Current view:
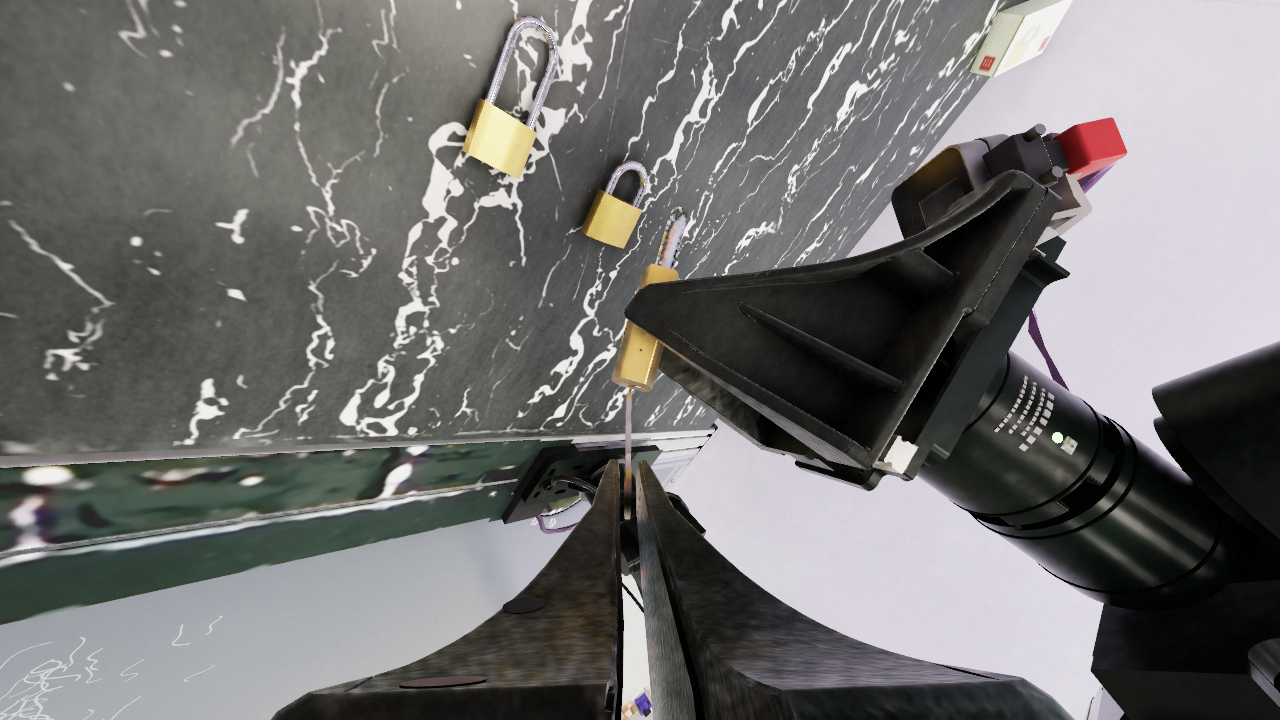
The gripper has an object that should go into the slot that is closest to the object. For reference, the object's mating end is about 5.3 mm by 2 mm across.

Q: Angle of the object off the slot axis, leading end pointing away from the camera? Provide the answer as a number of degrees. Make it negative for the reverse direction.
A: 3
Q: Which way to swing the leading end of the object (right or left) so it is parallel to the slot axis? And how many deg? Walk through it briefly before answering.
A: Leading end at (629, 392)
30 mm back along its center line: (627, 481)
If it were straight, that would be at (605, 477)
The difference has a component of 22.7 px right
At about 2.96 px/mm, that's 22.7 / 2.96 = 7.7 mm
Its rear end leans asin(7.7 / 30) = 15° that way, so its leading end points left
=> right, 15 deg
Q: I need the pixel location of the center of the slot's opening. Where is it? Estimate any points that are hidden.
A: (631, 386)
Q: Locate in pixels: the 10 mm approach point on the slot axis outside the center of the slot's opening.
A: (623, 412)
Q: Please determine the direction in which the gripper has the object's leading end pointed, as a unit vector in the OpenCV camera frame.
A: [0.01, -0.99, 0.17]
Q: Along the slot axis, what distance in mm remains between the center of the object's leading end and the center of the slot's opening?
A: 2.9 mm
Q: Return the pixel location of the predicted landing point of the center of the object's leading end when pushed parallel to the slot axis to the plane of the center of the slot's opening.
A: (631, 384)
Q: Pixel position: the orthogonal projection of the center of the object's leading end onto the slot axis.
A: (629, 393)
